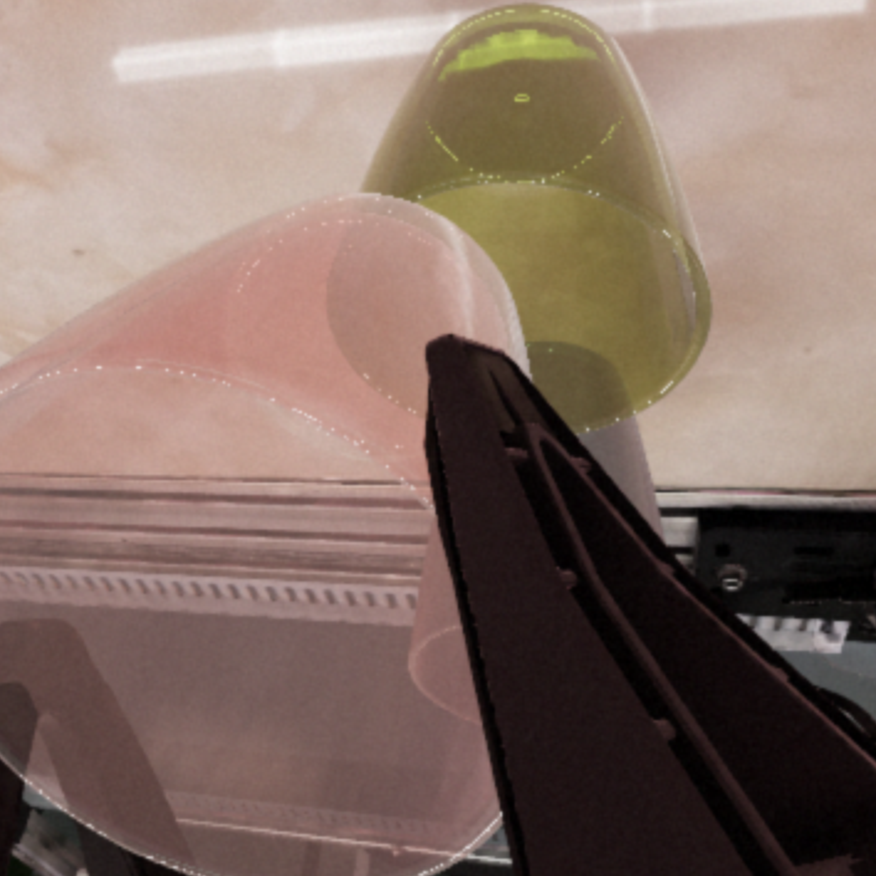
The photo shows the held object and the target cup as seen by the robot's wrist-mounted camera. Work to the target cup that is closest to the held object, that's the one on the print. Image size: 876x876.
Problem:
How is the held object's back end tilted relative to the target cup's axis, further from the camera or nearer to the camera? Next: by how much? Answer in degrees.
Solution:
20° nearer
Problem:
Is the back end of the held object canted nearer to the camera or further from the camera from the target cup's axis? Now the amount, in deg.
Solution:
20° nearer
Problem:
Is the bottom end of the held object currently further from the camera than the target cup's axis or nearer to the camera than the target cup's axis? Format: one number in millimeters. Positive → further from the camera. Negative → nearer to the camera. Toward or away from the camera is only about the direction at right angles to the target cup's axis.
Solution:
-10
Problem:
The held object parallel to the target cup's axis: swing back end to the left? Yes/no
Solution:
No
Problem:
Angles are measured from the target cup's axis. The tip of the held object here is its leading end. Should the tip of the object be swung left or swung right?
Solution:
It should be swung left.
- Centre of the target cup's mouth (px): [510, 325]
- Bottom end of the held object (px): [370, 333]
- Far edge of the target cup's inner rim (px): [489, 432]
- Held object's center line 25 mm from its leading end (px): [337, 393]
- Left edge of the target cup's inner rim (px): [335, 304]
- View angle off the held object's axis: 30°
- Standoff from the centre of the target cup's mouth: 16 mm
